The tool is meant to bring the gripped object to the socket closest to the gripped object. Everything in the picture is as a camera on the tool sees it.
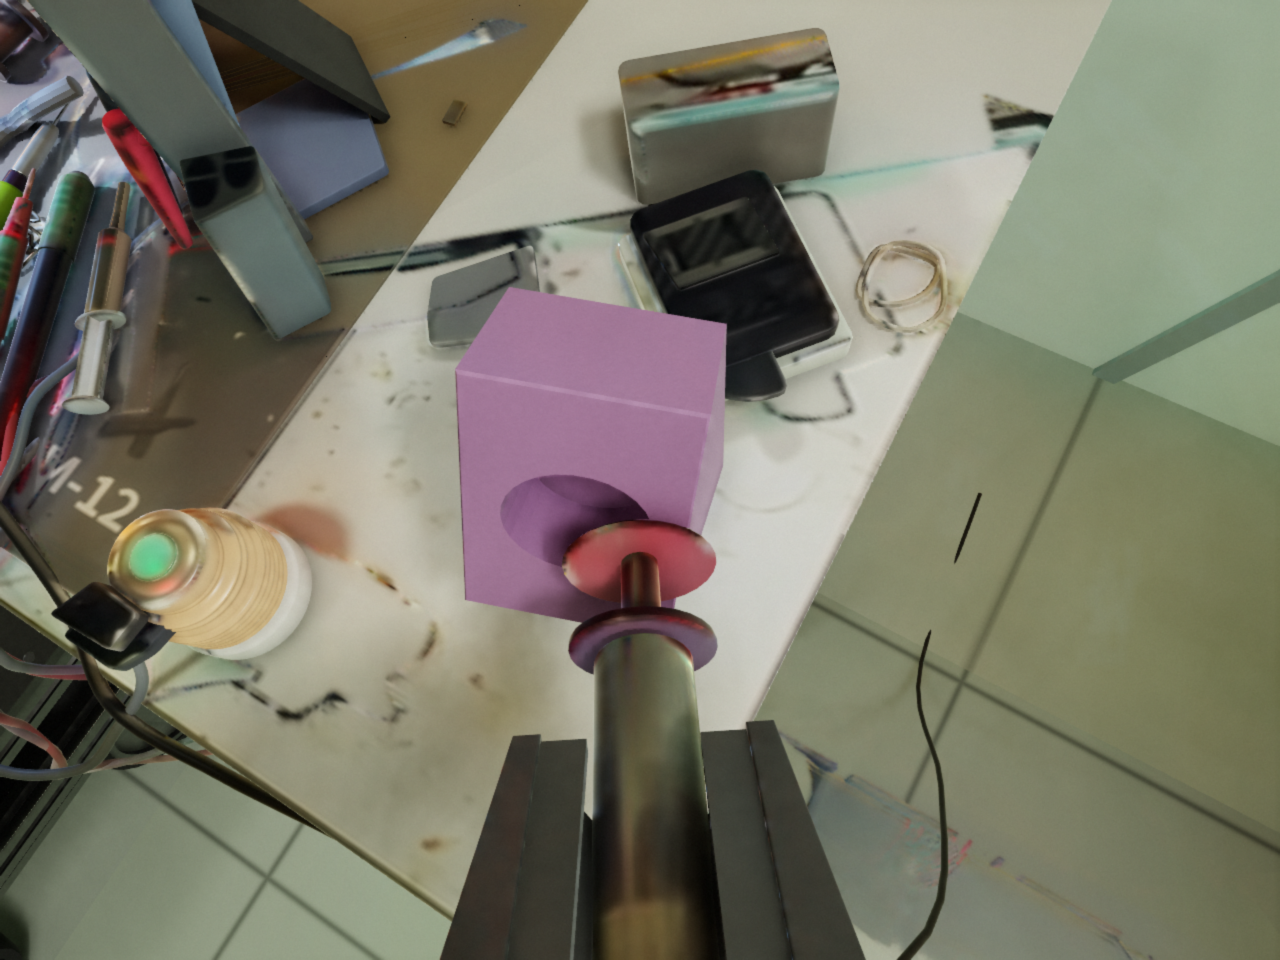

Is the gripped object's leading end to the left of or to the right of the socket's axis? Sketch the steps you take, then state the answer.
Leading end at (639, 556), socket at (575, 524)
Gap along the axis ≈ 2.9 mm
Pushed straight in, it lands at (641, 547)
Its miss has a component of 69.2 px to the right
Scale that way ≈ 4.46 px/mm
Offset = 69.2 / 4.46 = 15.5 mm
=> Right
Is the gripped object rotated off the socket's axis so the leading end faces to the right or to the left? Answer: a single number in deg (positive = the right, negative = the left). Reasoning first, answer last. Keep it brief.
Leading end at (639, 556)
50 mm back along its center line: (648, 764)
If it were straight, that would be at (592, 750)
The difference has a component of 57.6 px to the right
At about 5.64 px/mm, that's 57.6 / 5.64 = 10.2 mm
Its rear end leans asin(10.2 / 50) = 12° that way, so its leading end points to the left
=> -12
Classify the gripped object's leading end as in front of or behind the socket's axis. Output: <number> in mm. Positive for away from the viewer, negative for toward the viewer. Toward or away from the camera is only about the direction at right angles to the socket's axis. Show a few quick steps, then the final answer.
Leading end at (639, 556), socket at (575, 524)
Gap along the axis ≈ 2.9 mm
Pushed straight in, it lands at (641, 547)
Its miss has a component of 4.0 px away from the viewer
Scale that way ≈ 3.25 px/mm
Offset = 4.0 / 3.25 = 1.2 mm
=> 1.2
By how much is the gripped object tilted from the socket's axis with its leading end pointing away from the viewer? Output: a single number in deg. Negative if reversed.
-1
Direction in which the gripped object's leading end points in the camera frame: [-0.03, -0.67, 0.74]
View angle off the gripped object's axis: 47°
